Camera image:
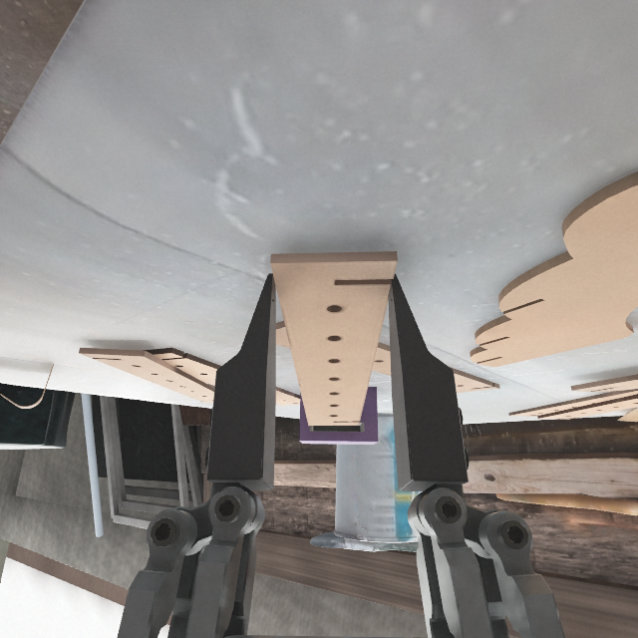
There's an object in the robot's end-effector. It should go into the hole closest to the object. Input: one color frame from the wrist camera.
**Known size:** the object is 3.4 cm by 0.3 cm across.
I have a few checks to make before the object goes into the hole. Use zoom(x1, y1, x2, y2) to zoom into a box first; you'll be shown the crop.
zoom(290, 350, 400, 460)
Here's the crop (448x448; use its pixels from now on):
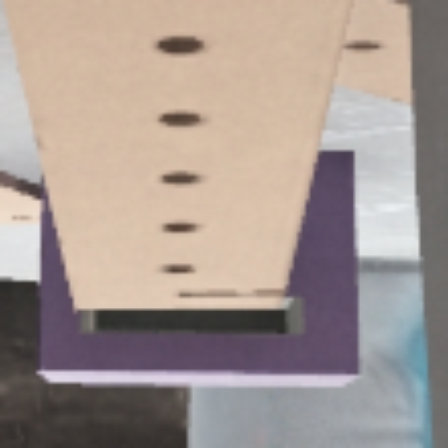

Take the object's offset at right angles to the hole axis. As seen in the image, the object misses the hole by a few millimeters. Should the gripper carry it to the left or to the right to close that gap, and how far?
To the right, 2.4 mm

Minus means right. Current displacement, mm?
2.4 mm

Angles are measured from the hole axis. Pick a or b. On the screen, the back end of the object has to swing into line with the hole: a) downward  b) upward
a

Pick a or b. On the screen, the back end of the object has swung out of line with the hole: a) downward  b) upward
b

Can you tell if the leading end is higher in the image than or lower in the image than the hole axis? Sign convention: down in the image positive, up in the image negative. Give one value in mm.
0.4

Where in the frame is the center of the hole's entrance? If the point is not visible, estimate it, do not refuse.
[191, 314]

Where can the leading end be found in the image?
[178, 299]

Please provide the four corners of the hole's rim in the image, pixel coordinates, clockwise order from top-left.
[89, 294], [294, 297], [294, 333], [88, 331]

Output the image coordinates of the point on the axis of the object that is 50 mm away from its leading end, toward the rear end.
[178, 219]

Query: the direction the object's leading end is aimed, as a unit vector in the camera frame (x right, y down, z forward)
[0.03, 0.44, 0.90]

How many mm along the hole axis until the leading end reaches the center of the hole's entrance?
Can't tell exactly from nearly end-on: about 13 to 48 mm. A side view would settle it.

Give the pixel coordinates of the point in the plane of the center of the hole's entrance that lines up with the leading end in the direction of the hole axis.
[178, 316]

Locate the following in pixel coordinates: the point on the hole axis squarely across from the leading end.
[193, 297]
